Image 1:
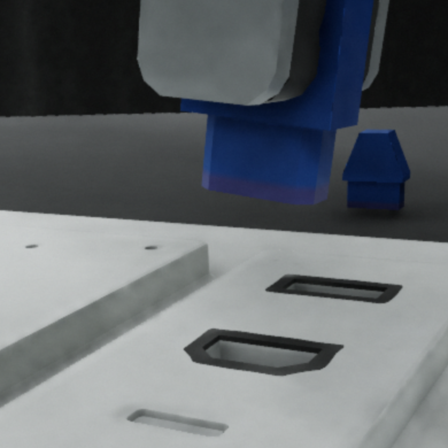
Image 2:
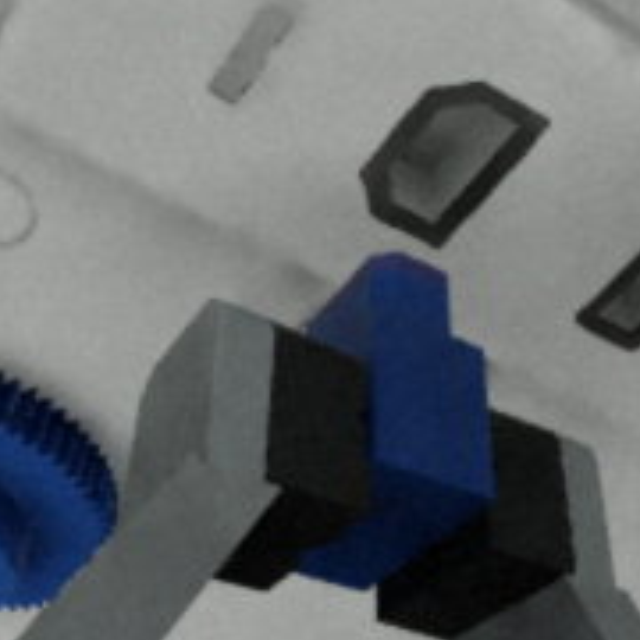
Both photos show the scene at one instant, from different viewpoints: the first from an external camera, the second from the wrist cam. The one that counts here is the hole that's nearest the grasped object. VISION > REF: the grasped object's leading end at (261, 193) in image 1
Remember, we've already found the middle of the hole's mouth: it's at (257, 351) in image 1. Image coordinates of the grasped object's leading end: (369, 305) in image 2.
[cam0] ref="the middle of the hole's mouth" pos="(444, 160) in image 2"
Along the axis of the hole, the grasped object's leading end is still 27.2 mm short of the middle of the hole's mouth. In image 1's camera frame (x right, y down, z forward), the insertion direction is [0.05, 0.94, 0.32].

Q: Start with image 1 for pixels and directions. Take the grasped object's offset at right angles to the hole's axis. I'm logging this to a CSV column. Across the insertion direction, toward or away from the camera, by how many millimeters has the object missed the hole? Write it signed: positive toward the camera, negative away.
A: 9.3

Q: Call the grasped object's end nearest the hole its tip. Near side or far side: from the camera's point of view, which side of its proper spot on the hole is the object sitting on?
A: Near side

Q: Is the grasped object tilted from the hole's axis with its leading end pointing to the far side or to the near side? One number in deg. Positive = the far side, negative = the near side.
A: -1

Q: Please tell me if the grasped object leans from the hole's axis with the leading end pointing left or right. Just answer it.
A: Left

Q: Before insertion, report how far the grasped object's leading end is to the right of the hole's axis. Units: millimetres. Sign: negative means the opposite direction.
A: 1.1

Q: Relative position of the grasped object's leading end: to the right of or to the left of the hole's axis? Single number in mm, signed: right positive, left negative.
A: 1.1

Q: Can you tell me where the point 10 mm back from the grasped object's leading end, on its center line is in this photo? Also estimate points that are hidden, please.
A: (268, 121)

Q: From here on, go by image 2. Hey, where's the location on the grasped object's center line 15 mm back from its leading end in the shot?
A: (369, 425)

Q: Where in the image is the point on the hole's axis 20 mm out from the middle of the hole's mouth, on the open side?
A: (455, 263)

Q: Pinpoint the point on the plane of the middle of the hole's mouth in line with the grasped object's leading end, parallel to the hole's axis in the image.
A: (369, 157)

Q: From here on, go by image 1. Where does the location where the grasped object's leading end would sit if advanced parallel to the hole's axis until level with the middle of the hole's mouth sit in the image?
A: (264, 373)

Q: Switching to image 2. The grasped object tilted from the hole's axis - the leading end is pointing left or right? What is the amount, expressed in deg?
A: 1° right

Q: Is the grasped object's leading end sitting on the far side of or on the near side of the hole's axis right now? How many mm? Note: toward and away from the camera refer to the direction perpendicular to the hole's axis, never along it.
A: 1.0 mm to the near side

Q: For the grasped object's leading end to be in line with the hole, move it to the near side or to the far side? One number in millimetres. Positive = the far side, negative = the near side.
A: 1.0
